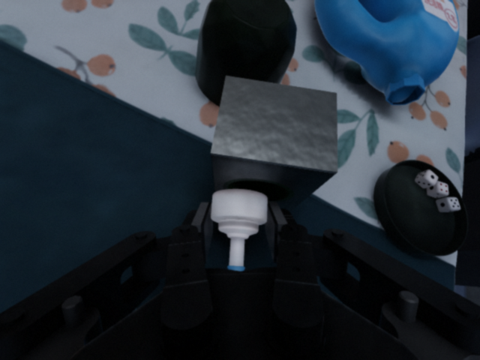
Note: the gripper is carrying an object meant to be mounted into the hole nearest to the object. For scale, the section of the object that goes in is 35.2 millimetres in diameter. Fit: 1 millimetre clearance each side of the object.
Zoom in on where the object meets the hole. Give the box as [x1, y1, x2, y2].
[180, 130, 350, 300]
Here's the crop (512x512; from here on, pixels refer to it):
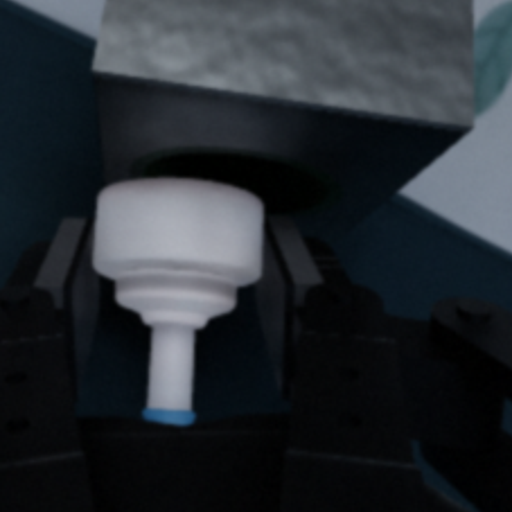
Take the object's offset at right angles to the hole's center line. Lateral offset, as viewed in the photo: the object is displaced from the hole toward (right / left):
Left
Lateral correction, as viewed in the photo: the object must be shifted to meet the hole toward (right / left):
Right
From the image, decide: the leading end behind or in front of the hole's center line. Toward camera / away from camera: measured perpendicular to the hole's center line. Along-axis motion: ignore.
behind
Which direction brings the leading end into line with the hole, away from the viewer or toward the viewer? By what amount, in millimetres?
toward, 9 mm
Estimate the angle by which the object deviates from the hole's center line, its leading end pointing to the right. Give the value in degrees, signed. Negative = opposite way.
-5
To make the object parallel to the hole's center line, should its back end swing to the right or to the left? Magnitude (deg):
left, 5 deg
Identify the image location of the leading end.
(180, 202)
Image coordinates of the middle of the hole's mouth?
(234, 186)
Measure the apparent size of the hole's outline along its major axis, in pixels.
186 px
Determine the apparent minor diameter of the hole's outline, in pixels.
59 px
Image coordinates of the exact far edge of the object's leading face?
(180, 223)
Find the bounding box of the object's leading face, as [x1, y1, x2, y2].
[98, 176, 263, 223]
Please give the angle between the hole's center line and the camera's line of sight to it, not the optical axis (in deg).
72 deg
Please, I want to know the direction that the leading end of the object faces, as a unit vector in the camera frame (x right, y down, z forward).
[0.05, -0.94, 0.34]
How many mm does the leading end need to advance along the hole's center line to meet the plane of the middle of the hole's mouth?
2 mm
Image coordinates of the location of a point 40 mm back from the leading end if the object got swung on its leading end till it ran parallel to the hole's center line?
(153, 399)
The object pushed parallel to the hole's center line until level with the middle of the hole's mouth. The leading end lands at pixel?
(181, 193)
